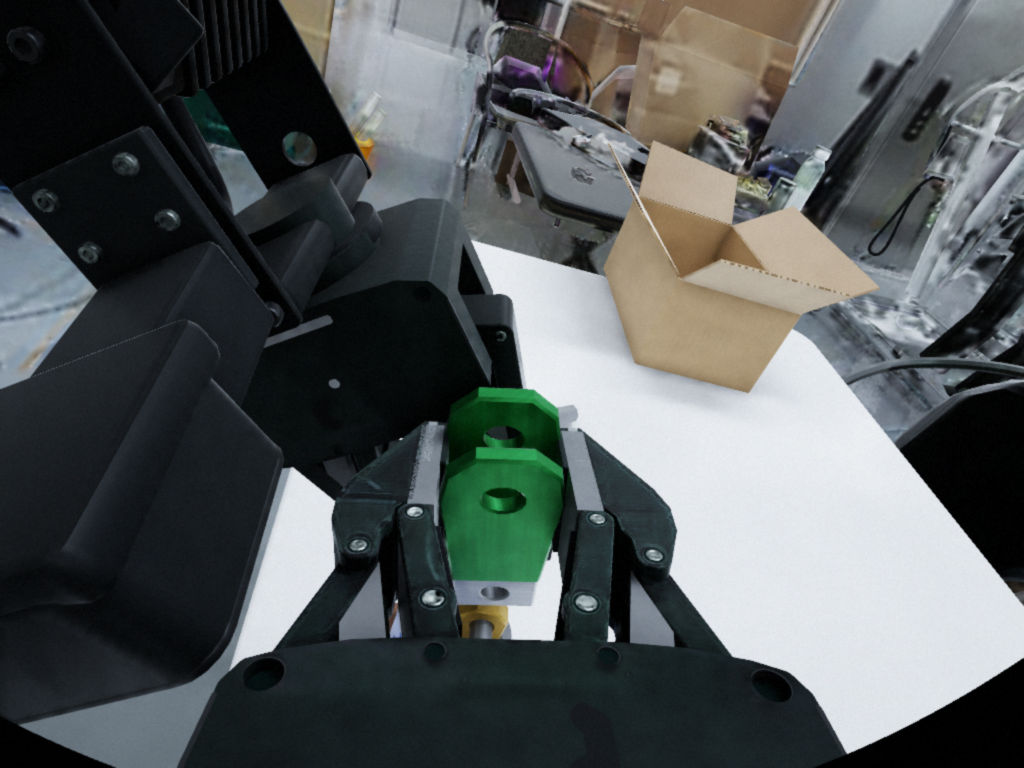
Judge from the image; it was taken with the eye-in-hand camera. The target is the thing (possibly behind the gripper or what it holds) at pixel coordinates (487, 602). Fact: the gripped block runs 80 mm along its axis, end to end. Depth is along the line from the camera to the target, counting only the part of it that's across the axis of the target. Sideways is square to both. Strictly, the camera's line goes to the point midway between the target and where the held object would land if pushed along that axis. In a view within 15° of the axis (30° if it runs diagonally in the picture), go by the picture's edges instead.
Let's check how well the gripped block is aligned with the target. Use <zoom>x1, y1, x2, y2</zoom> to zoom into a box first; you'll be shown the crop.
<zoom>400, 490, 580, 670</zoom>
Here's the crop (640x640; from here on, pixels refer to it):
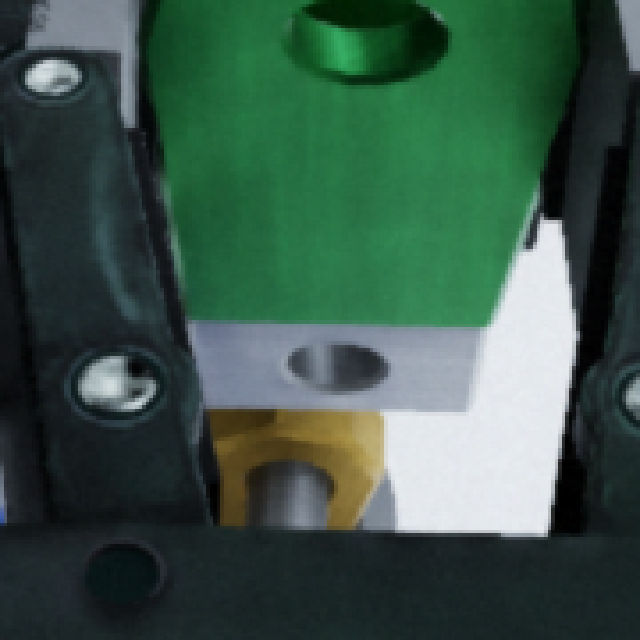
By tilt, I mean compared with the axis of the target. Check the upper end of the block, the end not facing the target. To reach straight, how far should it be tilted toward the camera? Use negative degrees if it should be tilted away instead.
-15°
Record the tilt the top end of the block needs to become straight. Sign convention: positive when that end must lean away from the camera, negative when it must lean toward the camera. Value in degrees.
15°
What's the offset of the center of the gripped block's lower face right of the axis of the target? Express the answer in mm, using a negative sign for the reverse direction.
-1.9
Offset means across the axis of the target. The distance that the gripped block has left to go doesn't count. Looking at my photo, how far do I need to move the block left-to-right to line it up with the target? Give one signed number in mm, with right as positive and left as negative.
+1.9 mm
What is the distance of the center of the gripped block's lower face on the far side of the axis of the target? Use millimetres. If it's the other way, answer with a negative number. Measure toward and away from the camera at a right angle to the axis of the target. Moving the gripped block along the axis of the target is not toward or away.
-2.6
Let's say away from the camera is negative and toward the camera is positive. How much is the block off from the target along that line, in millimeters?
+2.6 mm
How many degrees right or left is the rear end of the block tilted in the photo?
10° left.
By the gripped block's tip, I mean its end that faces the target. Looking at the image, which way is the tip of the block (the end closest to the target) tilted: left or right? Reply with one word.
right
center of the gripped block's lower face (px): x=332, y=313
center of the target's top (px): x=312, y=400
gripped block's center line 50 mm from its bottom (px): x=357, y=9
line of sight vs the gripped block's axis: 27 deg
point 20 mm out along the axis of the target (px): x=373, y=275
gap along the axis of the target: 15.7 mm
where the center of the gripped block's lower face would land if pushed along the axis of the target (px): x=284, y=410
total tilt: 18 deg
